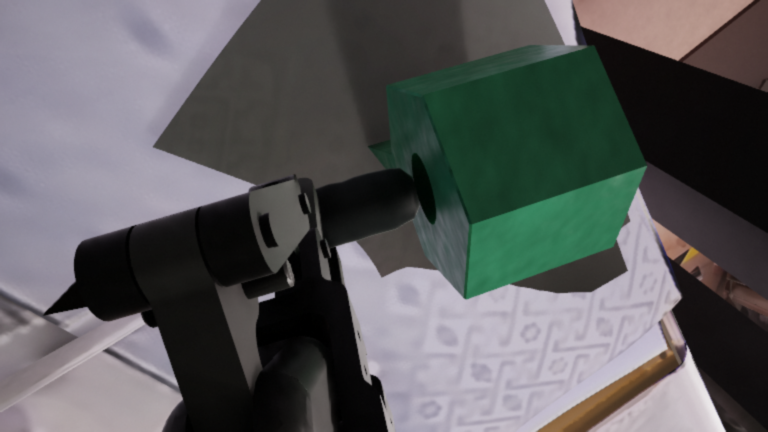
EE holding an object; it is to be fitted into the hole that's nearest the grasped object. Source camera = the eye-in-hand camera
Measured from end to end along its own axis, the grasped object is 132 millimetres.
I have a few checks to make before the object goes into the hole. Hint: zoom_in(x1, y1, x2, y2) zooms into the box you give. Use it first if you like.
zoom_in(300, 110, 460, 270)
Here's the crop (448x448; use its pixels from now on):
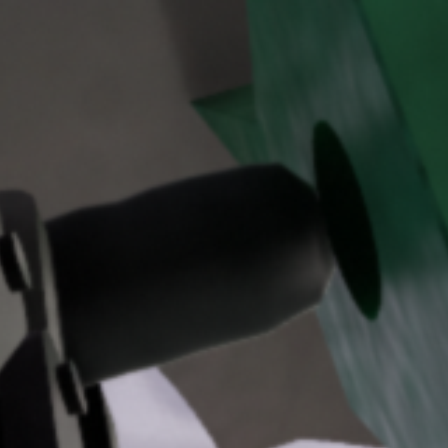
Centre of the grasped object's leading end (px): (324, 230)
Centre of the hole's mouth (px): (345, 222)
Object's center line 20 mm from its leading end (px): (167, 274)
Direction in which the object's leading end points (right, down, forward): [0.96, -0.27, 0.05]
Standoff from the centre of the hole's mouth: 0.001 m
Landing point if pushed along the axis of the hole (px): (334, 226)
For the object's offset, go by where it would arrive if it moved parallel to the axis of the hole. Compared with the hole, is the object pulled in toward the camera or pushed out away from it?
Pushed out
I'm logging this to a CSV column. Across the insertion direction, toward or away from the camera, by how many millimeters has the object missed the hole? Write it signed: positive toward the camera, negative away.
-6
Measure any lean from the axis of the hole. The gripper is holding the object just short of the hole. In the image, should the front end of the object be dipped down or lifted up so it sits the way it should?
up
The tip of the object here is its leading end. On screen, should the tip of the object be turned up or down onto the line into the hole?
up
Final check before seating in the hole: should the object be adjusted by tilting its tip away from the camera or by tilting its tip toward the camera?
It should be adjusted by tilting its tip 7° away from the camera.
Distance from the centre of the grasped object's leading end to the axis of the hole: 0.006 m
